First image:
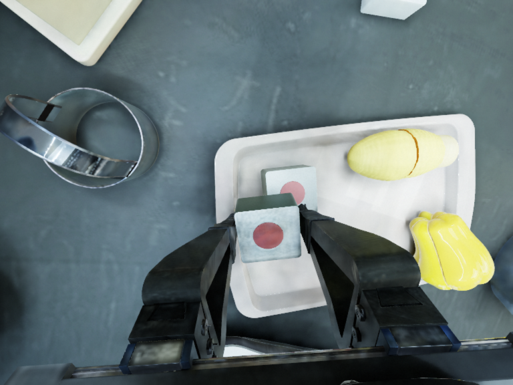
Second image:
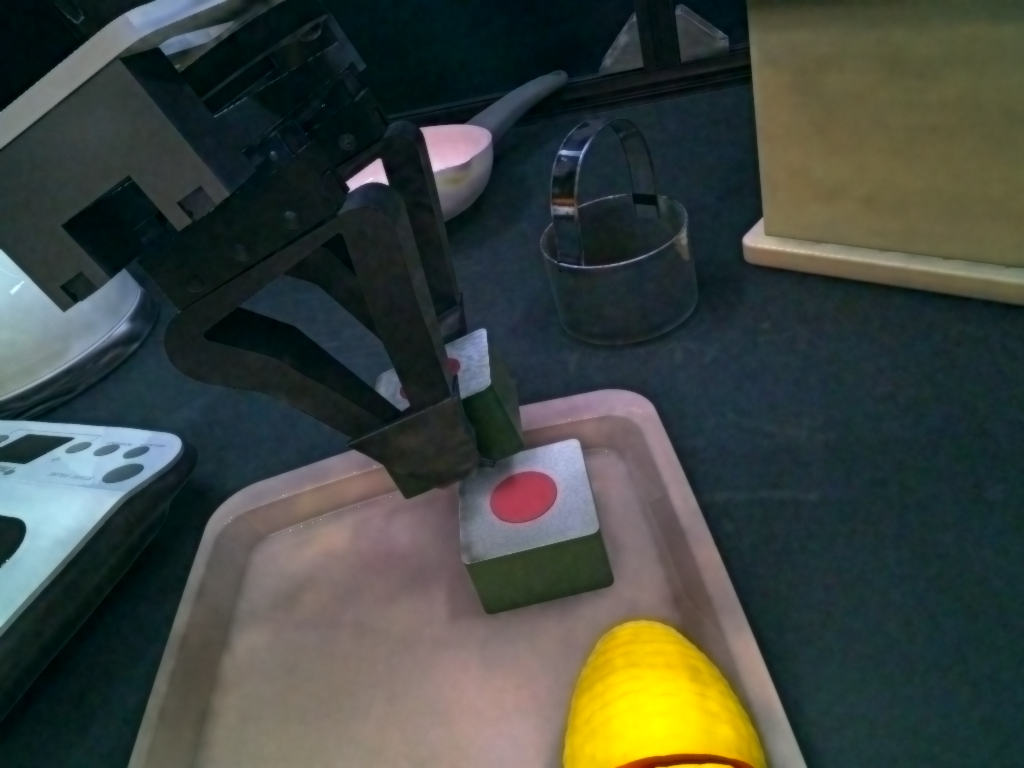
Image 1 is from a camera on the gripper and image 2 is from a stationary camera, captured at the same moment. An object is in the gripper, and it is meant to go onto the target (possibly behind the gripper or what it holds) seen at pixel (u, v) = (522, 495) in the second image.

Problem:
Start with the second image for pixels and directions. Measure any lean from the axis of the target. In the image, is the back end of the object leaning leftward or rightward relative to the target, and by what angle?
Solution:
Leftward, 8°
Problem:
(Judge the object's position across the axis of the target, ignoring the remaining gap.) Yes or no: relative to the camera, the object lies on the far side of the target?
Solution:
Yes
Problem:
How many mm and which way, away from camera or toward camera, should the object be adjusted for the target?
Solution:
23.3 mm toward the camera.
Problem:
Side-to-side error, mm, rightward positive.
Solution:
-9.9 mm
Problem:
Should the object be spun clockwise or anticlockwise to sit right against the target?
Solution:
clockwise
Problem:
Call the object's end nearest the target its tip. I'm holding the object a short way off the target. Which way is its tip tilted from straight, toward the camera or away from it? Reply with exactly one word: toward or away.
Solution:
toward
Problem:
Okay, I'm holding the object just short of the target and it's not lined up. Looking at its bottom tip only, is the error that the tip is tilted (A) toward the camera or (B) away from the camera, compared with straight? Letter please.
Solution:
A
